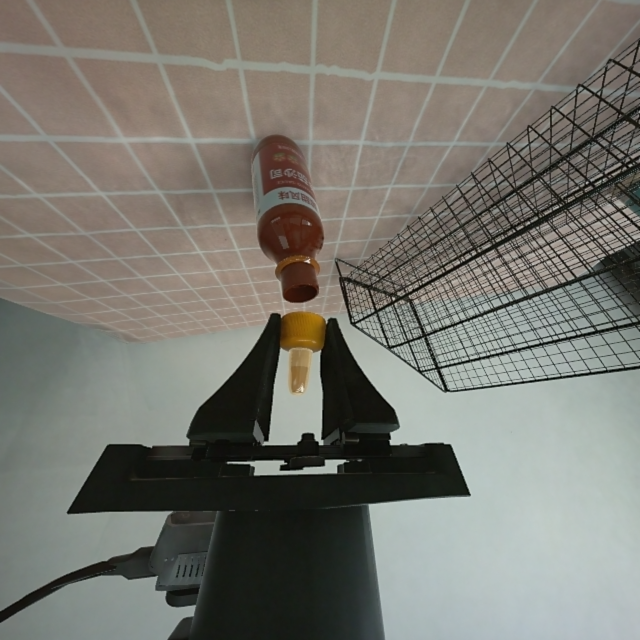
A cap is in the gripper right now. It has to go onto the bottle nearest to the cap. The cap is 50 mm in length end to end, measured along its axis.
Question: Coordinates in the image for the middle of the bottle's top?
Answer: [301, 294]
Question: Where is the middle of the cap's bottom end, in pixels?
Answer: [303, 321]
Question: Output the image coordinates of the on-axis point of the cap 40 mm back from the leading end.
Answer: [299, 379]
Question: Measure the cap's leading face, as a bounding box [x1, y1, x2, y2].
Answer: [280, 311, 325, 329]
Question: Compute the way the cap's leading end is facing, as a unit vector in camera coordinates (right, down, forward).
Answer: [0.02, -0.91, 0.41]
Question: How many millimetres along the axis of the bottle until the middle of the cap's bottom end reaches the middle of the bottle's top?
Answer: 13 mm
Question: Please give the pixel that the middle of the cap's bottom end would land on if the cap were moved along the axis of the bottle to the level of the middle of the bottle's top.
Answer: [300, 305]
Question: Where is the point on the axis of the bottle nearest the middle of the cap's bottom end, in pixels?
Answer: [304, 311]
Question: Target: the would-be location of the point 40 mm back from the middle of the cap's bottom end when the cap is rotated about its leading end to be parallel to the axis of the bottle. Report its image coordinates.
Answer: [313, 378]
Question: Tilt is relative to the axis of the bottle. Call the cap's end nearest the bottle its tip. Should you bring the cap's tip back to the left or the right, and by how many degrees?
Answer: The left, 12°
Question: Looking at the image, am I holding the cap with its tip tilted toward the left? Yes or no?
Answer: No
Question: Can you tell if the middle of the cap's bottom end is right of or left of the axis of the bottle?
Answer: Left
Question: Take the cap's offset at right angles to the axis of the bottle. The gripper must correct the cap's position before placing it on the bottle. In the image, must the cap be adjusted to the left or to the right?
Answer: To the right
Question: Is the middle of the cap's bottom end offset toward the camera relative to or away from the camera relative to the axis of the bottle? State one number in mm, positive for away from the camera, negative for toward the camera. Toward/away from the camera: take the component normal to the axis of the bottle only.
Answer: 16
